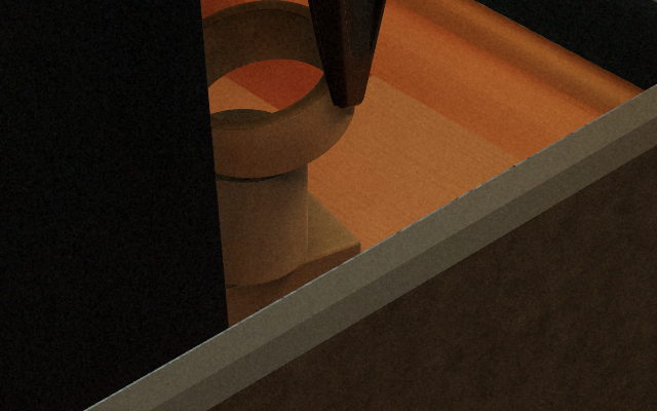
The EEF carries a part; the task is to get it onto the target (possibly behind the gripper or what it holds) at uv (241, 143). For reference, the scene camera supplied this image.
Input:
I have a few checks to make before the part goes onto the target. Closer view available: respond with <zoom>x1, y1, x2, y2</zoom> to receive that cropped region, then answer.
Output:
<zoom>100, 30, 430, 360</zoom>
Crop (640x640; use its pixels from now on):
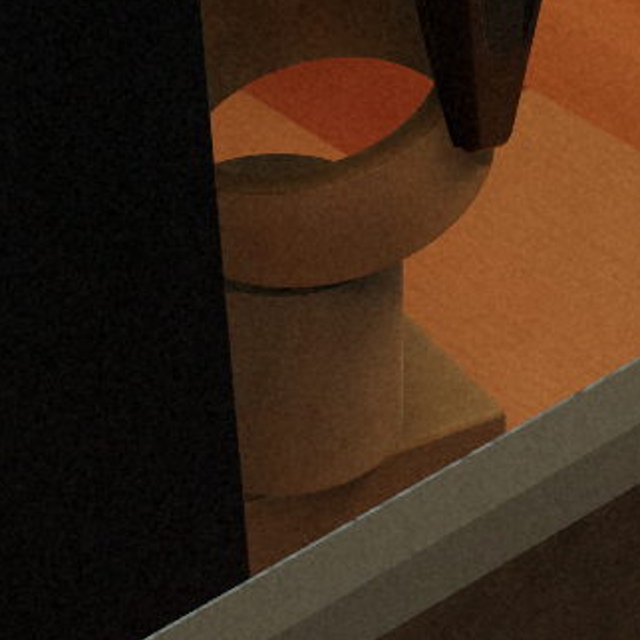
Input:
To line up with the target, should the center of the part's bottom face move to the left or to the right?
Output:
Left
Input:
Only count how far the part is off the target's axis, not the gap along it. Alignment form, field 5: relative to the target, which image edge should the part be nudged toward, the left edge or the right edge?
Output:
Left edge
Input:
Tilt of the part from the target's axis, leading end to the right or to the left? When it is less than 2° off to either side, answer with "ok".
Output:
Right
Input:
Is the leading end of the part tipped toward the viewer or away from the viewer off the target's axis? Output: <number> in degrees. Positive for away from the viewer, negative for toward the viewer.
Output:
11
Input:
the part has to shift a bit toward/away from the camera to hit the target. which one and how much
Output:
toward, 4 mm
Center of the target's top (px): [275, 221]
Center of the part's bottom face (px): [322, 159]
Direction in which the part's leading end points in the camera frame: [0.17, 0.67, 0.72]
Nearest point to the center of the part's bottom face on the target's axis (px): [274, 181]
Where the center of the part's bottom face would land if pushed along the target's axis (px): [322, 199]
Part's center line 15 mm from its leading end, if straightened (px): [320, 47]
